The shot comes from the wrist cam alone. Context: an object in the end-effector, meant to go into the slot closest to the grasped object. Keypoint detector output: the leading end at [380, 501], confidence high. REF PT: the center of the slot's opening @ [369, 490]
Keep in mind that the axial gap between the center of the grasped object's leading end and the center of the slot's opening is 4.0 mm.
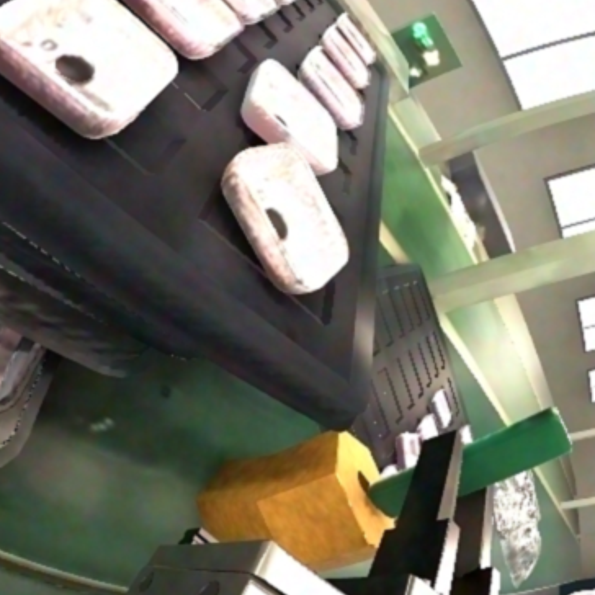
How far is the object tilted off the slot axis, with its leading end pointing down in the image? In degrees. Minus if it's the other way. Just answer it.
-1
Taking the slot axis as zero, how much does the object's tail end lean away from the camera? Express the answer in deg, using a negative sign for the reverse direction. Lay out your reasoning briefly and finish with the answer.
If it were straight, the object would be seen about 73° from end-on
It's seen about 59° from end-on
Its tail end leans 73 - 59 = 14° closer to the camera, so its leading end points farther from the camera
So: -14
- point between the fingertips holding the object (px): [459, 463]
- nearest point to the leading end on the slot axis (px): [377, 487]
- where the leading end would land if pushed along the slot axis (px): [371, 504]
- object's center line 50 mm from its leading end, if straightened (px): [487, 458]
